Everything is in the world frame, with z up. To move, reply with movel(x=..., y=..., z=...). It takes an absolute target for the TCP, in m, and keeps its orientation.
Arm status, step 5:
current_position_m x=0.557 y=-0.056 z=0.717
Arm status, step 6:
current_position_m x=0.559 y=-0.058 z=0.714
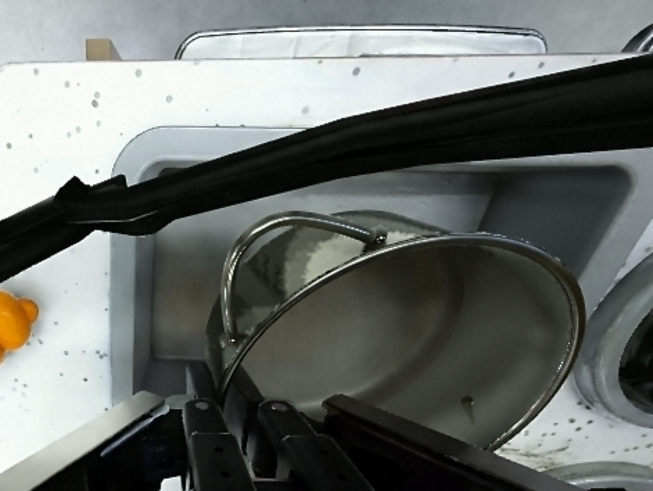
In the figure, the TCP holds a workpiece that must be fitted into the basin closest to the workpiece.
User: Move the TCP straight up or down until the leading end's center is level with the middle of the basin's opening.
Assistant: movel(x=0.559, y=-0.058, z=0.695)
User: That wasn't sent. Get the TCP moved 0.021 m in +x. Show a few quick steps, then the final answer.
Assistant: Now at x=0.559 y=-0.058 z=0.714
Move by x=0.021 y=0.000 z=0.000
x: 0.559 + 0.021 = 0.580
y: -0.058 + 0.000 = -0.058
z: 0.714 + 0.000 = 0.714
Answer: movel(x=0.580, y=-0.058, z=0.714)
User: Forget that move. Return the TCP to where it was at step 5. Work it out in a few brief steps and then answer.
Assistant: Now at x=0.559 y=-0.058 z=0.714
Move by x=-0.002 y=0.002 z=0.003
x: 0.559 - 0.002 = 0.557
y: -0.058 + 0.002 = -0.056
z: 0.714 + 0.003 = 0.717
Answer: movel(x=0.557, y=-0.056, z=0.717)
